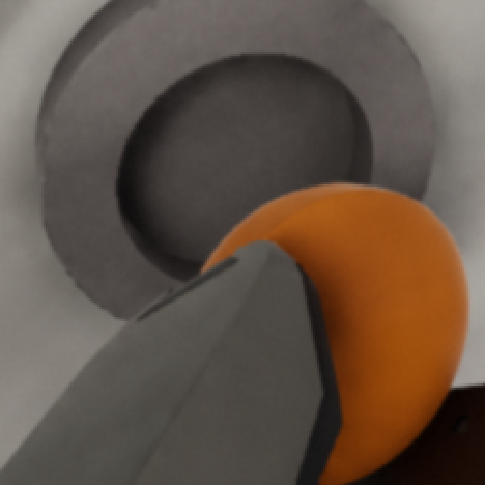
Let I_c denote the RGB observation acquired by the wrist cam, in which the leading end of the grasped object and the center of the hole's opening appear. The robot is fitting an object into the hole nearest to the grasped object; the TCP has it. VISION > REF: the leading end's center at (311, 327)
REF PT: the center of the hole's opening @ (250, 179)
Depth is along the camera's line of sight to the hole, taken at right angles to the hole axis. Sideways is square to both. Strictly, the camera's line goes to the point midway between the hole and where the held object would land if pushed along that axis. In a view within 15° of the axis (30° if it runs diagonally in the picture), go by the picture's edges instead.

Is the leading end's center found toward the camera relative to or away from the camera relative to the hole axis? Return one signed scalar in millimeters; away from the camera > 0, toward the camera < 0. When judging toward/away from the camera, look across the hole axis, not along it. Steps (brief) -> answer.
Leading end at (311, 327), hole at (250, 179)
Gap along the axis ≈ 28.5 mm
Pushed straight in, it lands at (236, 192)
Its miss has a component of 3.9 px away from the camera
Scale that way ≈ 6.65 px/mm
Offset = 3.9 / 6.65 = 0.6 mm
=> 0.6

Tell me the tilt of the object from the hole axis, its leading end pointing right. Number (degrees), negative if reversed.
-19

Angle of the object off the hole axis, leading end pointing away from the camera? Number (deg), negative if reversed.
8
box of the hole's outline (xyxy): [117, 53, 373, 290]
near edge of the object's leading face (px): (238, 217)
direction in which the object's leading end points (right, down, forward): [-0.46, -0.05, 0.89]
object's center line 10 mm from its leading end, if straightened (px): (348, 393)
